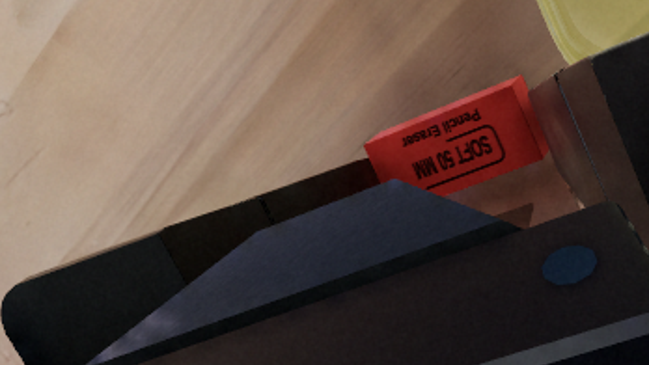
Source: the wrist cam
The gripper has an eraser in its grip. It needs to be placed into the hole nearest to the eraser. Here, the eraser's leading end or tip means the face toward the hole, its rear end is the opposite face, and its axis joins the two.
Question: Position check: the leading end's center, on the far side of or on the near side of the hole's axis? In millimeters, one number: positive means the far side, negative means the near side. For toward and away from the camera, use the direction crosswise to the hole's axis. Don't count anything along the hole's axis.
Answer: +3.2
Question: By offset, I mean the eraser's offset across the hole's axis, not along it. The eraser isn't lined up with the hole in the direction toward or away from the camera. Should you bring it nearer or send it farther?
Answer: Nearer
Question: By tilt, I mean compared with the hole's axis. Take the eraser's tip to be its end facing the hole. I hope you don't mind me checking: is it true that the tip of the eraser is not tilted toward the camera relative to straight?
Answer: No
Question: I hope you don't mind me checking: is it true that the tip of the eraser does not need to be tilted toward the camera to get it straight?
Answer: Yes
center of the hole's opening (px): [452, 243]
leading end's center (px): [473, 179]
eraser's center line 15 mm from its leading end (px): [450, 127]
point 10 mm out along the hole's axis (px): [436, 213]
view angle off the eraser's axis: 69°
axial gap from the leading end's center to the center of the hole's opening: 11.5 mm
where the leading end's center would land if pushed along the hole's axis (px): [490, 214]
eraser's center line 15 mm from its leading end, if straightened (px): [450, 132]
